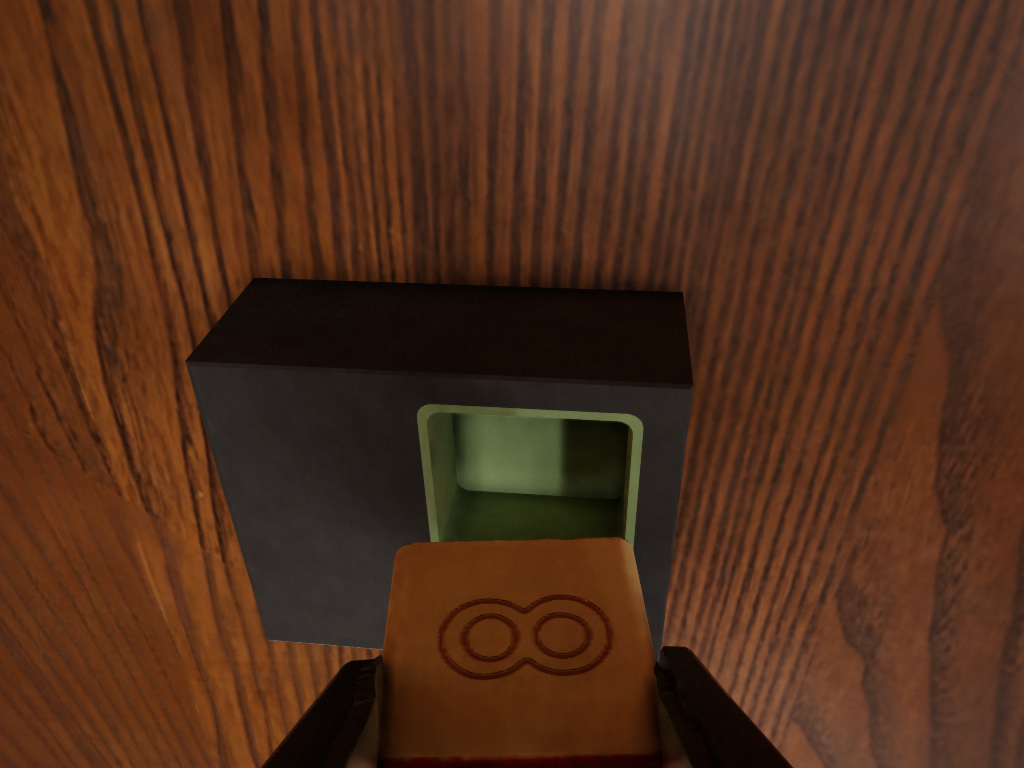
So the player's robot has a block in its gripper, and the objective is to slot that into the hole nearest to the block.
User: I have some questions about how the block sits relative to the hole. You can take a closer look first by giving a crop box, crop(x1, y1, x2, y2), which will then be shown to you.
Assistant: crop(290, 218, 840, 768)
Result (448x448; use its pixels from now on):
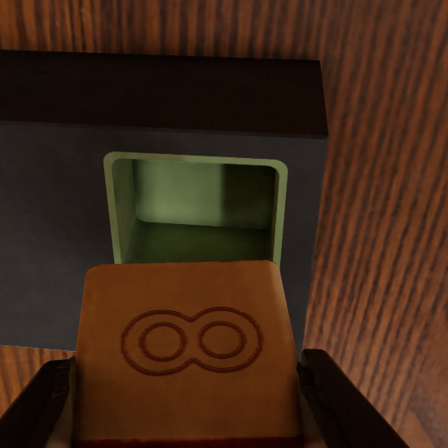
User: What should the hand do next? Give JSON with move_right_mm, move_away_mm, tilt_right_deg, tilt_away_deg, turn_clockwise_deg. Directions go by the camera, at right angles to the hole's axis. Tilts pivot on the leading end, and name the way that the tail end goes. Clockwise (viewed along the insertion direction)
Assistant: {"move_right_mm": -0.5, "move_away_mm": 2.7, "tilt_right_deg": -8, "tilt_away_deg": 2, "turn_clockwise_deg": -1}
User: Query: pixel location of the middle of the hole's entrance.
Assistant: [195, 225]
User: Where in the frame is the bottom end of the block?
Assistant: [183, 325]
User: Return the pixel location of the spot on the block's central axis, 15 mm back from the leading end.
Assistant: [186, 405]
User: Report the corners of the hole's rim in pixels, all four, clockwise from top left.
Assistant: [110, 157], [280, 166], [271, 286], [122, 276]
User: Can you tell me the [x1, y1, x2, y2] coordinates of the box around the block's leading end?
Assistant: [84, 257, 279, 384]
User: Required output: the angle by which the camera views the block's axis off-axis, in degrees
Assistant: 50
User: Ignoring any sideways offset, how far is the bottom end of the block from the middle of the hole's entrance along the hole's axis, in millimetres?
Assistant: 28 mm
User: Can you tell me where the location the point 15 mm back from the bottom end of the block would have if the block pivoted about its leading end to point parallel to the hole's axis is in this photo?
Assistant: [172, 405]
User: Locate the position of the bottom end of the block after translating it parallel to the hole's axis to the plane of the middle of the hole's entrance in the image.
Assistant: [199, 216]
